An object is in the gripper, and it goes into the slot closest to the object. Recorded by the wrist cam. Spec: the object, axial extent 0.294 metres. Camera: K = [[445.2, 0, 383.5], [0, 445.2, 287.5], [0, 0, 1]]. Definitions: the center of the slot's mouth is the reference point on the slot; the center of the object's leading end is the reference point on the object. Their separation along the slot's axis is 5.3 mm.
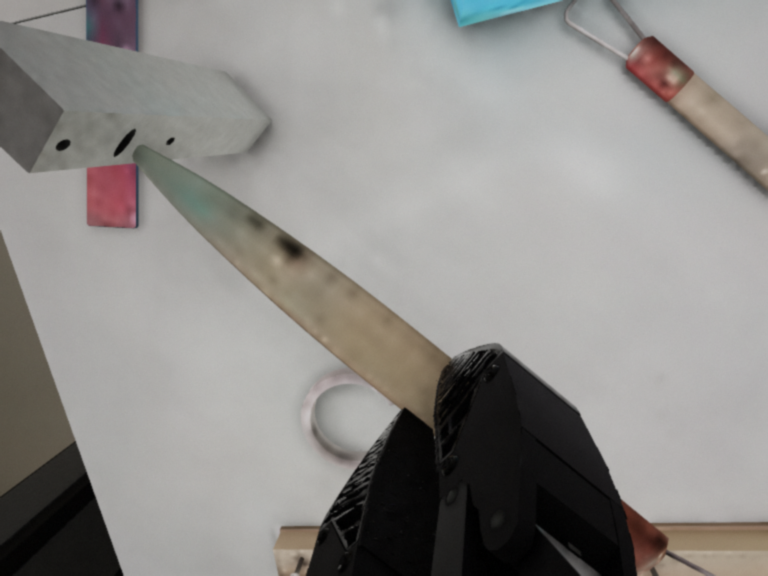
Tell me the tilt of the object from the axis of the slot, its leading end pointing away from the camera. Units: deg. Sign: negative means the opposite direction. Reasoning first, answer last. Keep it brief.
If it were straight, the object would be seen about 65° from end-on
It's seen about 64° from end-on
Its tail end leans 65 - 64 = 1° towards the camera, so its leading end points away from the camera
=> 1
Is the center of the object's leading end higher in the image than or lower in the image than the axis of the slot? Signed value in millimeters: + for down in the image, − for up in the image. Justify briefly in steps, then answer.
Leading end at (135, 150), slot at (124, 142)
Gap along the axis ≈ 5.3 mm
Pushed straight in, it lands at (123, 139)
Its miss has a component of 2.0 px up in the image
Scale that way ≈ 3.0 px/mm
Offset = 2.0 / 3.0 = 0.7 mm
=> -0.7
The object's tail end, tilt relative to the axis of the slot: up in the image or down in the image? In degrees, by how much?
up, 6 degrees
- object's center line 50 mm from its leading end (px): (253, 245)
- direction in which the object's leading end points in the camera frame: [-0.77, -0.63, -0.10]
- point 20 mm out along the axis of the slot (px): (168, 185)
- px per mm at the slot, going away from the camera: 1.5
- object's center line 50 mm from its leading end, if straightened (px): (242, 256)
